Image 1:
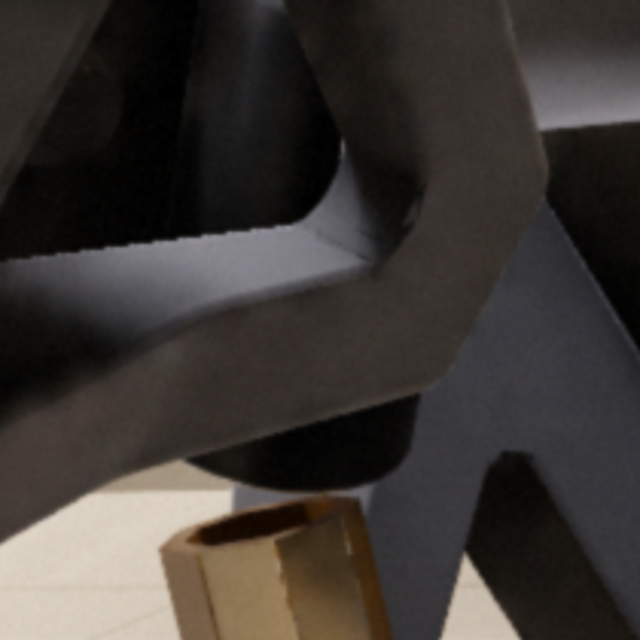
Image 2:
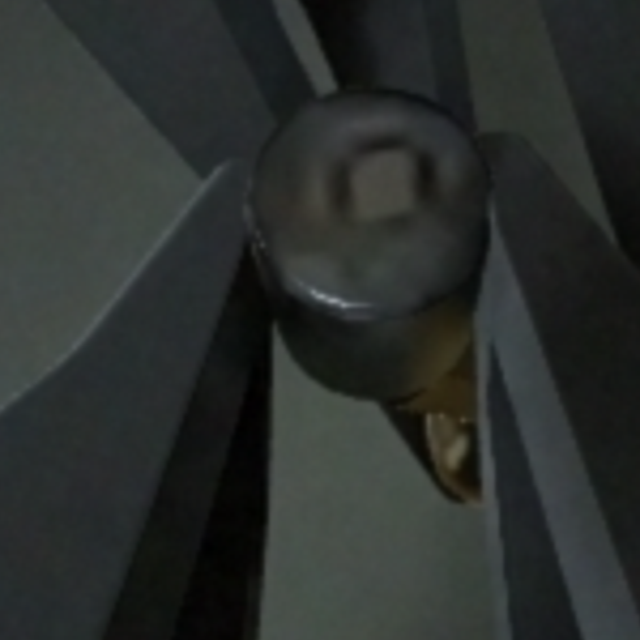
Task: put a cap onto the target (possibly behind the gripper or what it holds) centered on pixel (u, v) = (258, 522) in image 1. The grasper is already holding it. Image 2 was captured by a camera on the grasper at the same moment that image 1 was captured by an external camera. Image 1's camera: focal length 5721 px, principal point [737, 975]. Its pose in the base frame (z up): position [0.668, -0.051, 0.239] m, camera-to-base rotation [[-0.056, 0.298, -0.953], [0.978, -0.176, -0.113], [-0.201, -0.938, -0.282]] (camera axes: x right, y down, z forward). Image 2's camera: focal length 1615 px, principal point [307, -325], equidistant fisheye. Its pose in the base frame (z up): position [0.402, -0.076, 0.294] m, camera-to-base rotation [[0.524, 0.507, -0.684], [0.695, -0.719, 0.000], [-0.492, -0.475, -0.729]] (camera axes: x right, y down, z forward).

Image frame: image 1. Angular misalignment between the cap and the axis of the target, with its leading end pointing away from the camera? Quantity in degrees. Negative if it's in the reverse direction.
18
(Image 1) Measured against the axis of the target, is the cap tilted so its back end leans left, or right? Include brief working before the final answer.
Leading end at [273, 434]
10 mm back along its center line: [299, 277]
If it were straight, that would be at [233, 264]
The difference has a component of 60.1 px right
At about 17.69 px/mm, that's 60.1 / 17.69 = 3.4 mm
Its back end leans asin(3.4 / 10) = 20° that way, so its leading end points left
Answer: right
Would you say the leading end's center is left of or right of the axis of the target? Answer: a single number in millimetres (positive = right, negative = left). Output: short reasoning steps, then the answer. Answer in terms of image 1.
Leading end at [273, 434], target at [258, 522]
Gap along the axis ≈ 4.7 mm
Pushed straight on, it lands at [291, 514]
Its miss has a component of 34.1 px right
Scale that way ≈ 17.43 px/mm
Offset = 34.1 / 17.43 = 2.0 mm
Answer: 2.0
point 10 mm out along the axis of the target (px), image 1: [219, 354]
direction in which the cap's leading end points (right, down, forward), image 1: [-0.19, 0.84, 0.52]
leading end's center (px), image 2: [375, 306]
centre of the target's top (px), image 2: [390, 336]
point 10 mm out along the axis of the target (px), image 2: [331, 318]
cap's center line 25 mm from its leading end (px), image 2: [372, 217]
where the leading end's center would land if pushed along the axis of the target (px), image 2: [402, 315]
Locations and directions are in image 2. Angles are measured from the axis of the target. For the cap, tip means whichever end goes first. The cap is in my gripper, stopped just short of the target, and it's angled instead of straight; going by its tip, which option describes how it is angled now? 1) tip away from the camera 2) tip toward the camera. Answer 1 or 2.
1
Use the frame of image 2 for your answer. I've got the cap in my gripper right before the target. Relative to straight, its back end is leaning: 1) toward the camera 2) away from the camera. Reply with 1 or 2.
1
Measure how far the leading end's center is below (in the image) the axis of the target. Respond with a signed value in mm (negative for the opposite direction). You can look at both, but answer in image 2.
-1.9
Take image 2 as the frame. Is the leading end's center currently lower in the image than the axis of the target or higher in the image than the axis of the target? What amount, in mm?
higher, 1.9 mm
